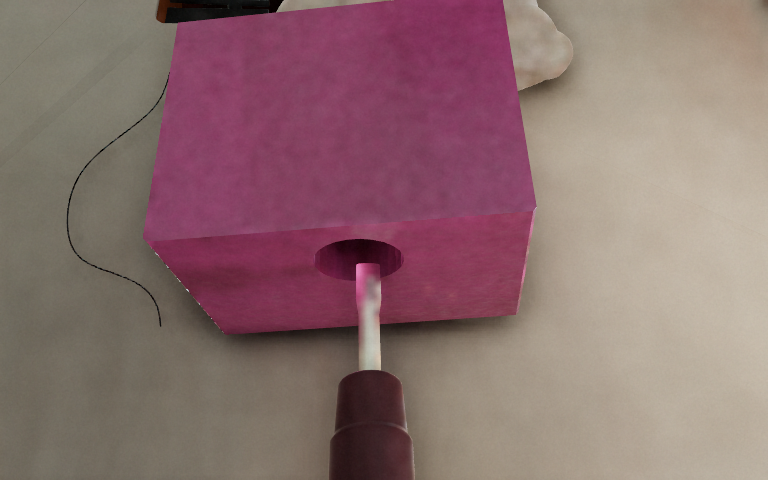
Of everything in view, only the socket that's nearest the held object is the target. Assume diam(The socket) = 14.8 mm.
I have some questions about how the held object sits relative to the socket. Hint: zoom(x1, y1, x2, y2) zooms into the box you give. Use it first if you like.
zoom(230, 190, 520, 480)
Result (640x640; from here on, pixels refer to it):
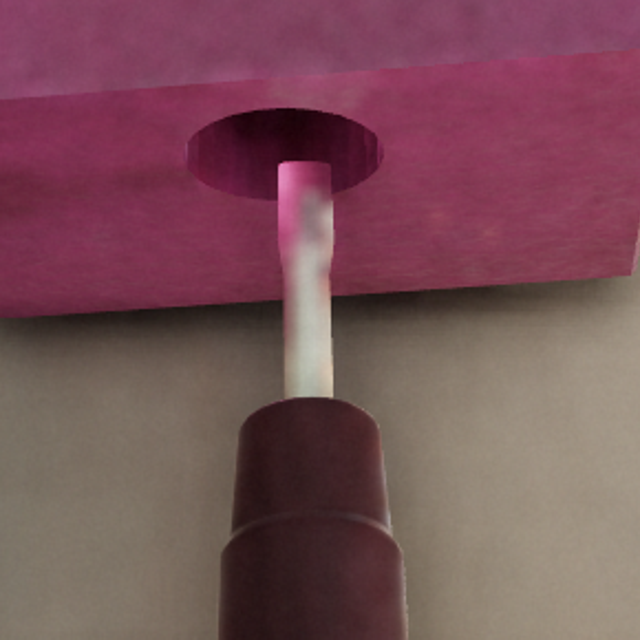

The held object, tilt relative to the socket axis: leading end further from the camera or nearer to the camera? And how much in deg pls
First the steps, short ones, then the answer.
If it were straight, the held object would be seen about 63° from end-on
It's seen about 51° from end-on
Its back end leans 63 - 51 = 12° nearer to the camera, so its leading end points further from the camera
Answer: Further, 12°

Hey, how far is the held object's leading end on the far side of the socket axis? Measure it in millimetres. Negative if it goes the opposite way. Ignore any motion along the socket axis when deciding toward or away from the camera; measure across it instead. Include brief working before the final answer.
Leading end at (304, 164), socket at (283, 157)
Gap along the axis ≈ 0.5 mm
Pushed straight in, it lands at (304, 158)
Its miss has a component of 1.6 px further from the camera
Scale that way ≈ 6.21 px/mm
Offset = 1.6 / 6.21 = 0.3 mm
Answer: 0.3

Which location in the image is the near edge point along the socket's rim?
(282, 107)

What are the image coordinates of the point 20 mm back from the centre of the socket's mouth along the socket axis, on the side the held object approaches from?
(287, 419)

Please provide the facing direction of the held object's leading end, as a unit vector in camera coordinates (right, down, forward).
[-0.03, -0.75, 0.66]

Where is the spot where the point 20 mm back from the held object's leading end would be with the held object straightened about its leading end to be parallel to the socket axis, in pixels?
(310, 428)
